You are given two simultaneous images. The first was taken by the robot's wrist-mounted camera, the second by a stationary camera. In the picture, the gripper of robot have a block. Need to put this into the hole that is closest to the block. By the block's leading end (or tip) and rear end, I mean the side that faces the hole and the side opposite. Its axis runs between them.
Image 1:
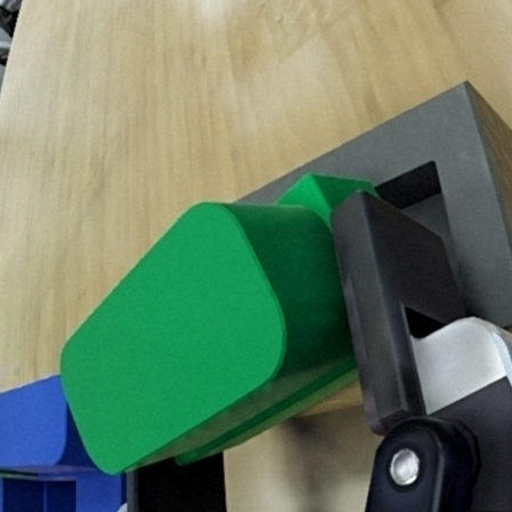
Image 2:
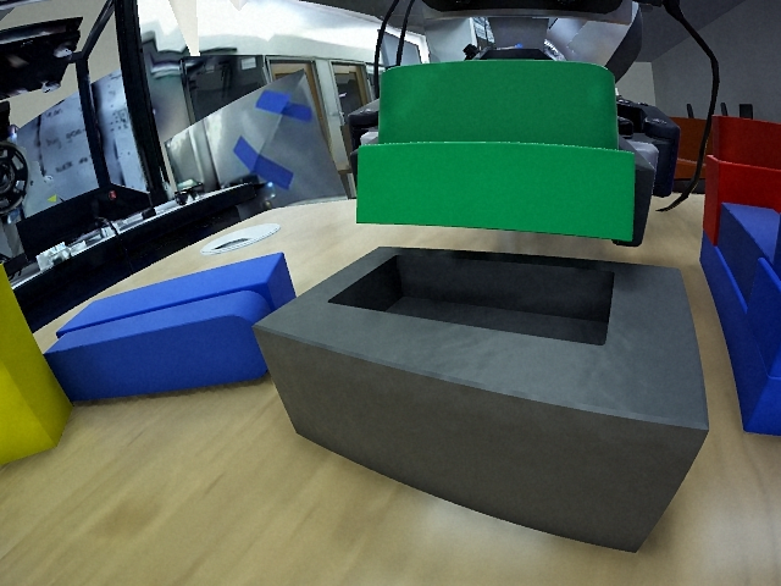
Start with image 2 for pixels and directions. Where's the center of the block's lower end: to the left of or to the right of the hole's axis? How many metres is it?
0.007 m right
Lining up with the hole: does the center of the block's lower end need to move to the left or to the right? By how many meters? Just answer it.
0.007 m left
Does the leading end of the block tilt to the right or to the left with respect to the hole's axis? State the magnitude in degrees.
8° left
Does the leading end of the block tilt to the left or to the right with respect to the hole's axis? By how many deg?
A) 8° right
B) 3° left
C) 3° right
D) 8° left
D
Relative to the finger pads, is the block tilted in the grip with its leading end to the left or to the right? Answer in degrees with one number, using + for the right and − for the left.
1
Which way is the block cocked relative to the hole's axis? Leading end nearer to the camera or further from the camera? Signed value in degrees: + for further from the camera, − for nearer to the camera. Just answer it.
-16
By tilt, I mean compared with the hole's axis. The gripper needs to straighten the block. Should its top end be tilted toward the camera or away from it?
toward
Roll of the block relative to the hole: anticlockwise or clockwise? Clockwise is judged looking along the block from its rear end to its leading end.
Anticlockwise
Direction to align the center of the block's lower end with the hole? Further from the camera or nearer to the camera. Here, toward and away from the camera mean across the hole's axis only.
Nearer
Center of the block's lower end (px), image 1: x=296, y=328
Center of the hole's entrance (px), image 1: x=325, y=275
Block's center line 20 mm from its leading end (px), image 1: x=228, y=343
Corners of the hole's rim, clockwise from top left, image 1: x=226, y=255, x=434, y=158, x=465, y=303, x=230, y=373
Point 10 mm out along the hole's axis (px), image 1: x=296, y=265
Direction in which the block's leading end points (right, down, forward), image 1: [0.64, -0.01, 0.77]
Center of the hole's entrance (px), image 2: x=472, y=286
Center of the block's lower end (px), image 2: x=495, y=228
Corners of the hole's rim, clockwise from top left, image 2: x=325, y=302, x=396, y=254, x=614, y=271, x=604, y=346
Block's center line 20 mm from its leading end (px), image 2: x=497, y=151
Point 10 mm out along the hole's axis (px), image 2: x=468, y=246
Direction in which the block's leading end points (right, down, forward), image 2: [-0.03, 0.98, 0.19]
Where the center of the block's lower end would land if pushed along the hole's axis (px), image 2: x=497, y=265
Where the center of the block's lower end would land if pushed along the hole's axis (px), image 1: x=325, y=336
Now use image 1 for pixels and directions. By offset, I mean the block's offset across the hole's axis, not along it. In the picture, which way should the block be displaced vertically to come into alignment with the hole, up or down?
Up
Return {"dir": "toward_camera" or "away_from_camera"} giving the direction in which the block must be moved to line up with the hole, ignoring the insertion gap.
{"dir": "away_from_camera"}
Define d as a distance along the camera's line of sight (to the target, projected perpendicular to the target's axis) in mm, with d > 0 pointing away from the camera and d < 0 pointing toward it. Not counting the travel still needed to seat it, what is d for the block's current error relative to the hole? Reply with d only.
-5
